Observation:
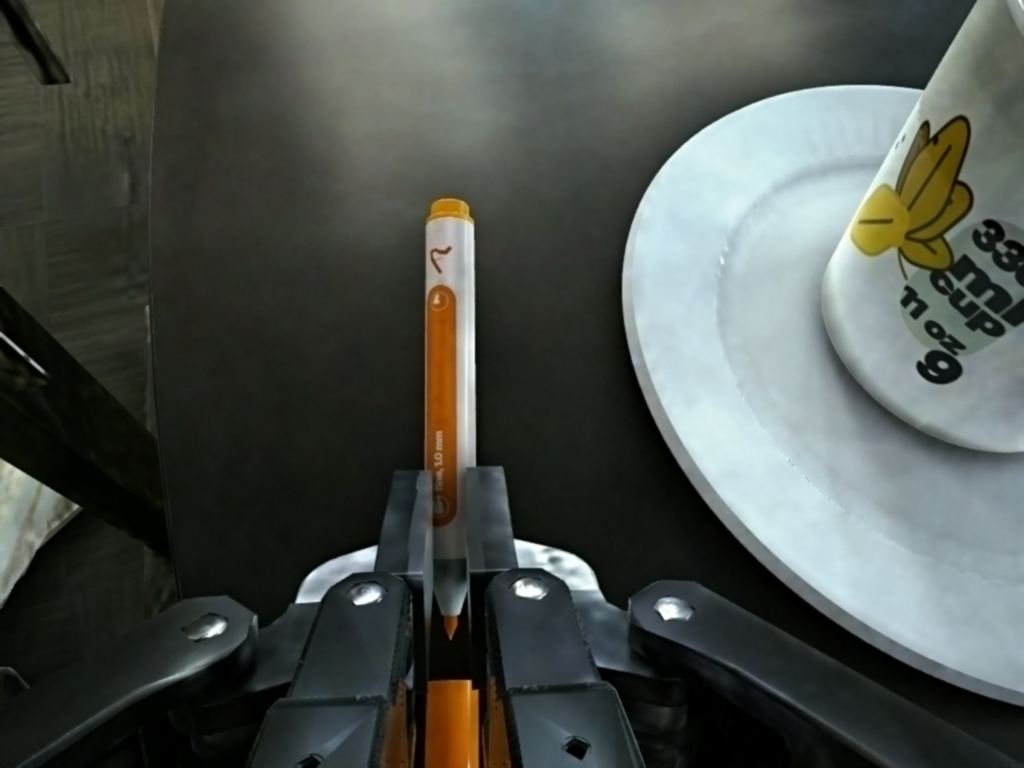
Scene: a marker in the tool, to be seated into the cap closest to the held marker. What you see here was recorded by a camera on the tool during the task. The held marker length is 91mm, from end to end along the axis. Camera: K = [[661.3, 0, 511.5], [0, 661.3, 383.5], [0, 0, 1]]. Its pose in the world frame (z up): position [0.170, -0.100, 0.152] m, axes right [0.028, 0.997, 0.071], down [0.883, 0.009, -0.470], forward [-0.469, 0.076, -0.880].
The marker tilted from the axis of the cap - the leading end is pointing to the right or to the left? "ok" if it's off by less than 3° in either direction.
ok
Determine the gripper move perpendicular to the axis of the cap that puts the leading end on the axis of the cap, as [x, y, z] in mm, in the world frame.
[0.0, 0.5, -7.6]
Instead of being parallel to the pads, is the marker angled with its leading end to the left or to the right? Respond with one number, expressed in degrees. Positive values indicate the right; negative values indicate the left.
0
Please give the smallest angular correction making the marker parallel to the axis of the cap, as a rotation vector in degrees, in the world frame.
[0, -18, -1]
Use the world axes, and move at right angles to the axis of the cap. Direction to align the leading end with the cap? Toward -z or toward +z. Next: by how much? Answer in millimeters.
Hard to tell from this view: probably between 11.0 mm -z and 1.0 mm +z. I'd look again from closer, or from another side.
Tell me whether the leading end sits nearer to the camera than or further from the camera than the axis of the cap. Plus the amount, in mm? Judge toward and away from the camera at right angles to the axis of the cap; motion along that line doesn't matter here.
Hard to tell from this view: probably between 17.0 mm nearer and 4.0 mm nearer. I'd look again from closer, or from another side.
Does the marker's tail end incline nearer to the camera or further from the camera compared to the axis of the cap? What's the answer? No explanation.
nearer
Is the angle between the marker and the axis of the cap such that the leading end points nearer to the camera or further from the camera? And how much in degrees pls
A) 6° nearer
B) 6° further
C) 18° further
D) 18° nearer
C
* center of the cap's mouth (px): (452, 681)
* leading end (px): (450, 640)
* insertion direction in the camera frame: [0.03, 0.88, -0.47]
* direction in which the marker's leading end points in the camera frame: [0.02, 0.99, -0.16]
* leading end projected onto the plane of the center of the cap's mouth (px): (450, 679)
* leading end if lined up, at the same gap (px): (453, 645)
